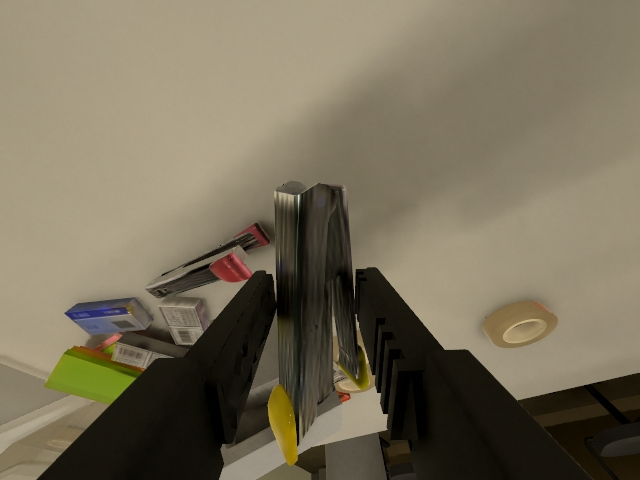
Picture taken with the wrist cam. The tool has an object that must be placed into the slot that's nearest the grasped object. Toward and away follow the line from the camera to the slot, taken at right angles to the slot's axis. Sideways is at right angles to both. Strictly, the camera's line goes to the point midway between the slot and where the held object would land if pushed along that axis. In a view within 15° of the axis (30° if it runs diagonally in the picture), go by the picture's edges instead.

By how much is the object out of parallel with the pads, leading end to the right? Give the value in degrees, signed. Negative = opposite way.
0
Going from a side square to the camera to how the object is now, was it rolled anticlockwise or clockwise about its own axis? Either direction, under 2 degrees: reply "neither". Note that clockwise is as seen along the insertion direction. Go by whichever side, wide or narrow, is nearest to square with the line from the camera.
Anticlockwise
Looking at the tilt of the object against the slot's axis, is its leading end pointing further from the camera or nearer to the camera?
Nearer
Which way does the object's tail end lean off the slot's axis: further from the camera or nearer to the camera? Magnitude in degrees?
8 degrees further
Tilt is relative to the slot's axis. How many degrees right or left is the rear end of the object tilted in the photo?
3° right.
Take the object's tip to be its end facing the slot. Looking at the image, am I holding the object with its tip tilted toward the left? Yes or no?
Yes
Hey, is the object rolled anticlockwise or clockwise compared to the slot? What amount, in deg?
15 degrees anticlockwise
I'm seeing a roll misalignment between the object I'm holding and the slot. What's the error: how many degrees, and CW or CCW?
15° CCW
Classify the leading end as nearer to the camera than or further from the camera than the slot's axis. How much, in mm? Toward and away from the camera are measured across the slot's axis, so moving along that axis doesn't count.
15.0 mm nearer
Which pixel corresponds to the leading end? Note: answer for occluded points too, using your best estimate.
[322, 401]
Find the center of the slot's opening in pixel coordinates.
[272, 401]
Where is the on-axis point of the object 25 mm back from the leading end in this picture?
[320, 361]
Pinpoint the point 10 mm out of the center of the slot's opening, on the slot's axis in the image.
[269, 392]
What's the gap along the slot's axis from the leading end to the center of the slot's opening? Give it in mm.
15.6 mm
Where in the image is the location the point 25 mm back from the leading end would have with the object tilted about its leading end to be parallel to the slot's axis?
[320, 371]
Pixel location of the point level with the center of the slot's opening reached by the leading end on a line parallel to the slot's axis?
[323, 416]
